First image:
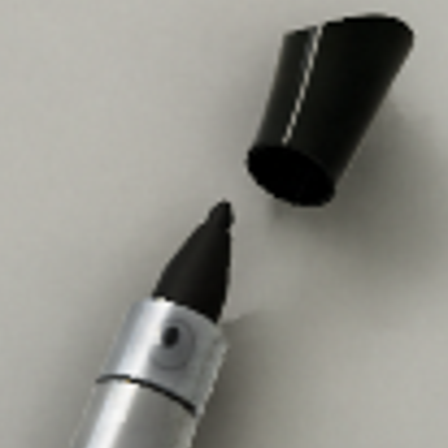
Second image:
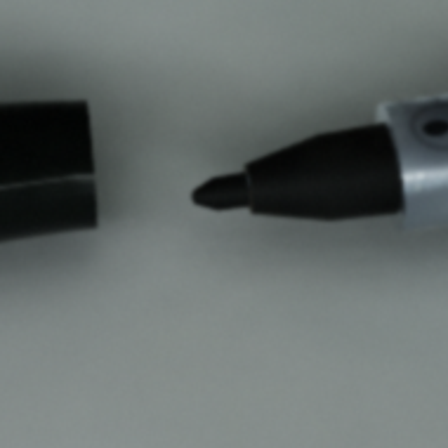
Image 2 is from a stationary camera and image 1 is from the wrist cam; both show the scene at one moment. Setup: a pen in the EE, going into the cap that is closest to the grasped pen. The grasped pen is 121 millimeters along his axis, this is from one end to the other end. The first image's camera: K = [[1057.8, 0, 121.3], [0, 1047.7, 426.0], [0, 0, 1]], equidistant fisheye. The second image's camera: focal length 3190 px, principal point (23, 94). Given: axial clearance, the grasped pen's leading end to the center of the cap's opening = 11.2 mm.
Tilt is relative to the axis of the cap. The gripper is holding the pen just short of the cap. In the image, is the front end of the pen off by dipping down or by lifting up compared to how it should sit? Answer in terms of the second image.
down
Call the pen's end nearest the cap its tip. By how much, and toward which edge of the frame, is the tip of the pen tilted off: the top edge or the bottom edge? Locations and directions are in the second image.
4° toward the bottom edge
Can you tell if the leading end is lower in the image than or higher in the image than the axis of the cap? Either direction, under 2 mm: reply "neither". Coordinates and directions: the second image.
Lower
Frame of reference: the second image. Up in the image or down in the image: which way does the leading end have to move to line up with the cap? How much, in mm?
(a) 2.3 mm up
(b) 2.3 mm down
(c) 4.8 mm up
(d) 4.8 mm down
c
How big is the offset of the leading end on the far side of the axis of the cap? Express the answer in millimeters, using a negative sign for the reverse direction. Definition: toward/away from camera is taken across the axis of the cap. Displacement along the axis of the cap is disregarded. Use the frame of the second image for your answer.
-5.4
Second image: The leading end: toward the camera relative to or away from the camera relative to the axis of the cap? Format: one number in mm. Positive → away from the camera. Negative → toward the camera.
-5.4
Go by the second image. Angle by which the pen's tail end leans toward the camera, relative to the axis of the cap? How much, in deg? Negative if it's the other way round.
-3
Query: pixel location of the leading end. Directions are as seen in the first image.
(227, 201)
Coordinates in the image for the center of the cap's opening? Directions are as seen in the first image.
(290, 175)
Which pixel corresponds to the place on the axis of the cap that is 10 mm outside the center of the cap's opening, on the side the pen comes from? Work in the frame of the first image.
(267, 220)
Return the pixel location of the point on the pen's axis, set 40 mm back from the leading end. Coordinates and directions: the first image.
(137, 426)
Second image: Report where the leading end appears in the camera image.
(191, 197)
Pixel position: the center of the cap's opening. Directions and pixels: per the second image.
(91, 164)
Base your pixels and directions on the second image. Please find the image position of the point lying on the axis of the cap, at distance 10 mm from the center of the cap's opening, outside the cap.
(175, 158)
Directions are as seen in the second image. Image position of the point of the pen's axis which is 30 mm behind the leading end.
(441, 160)
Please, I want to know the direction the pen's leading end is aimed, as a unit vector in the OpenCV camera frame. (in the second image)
[-0.99, 0.14, -0.06]
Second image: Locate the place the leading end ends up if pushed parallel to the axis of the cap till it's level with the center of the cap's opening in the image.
(96, 205)
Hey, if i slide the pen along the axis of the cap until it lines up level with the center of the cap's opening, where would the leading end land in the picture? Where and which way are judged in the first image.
(254, 150)
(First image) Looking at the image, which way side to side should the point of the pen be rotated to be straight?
Right
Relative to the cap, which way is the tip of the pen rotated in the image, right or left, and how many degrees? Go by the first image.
Left, 5 degrees
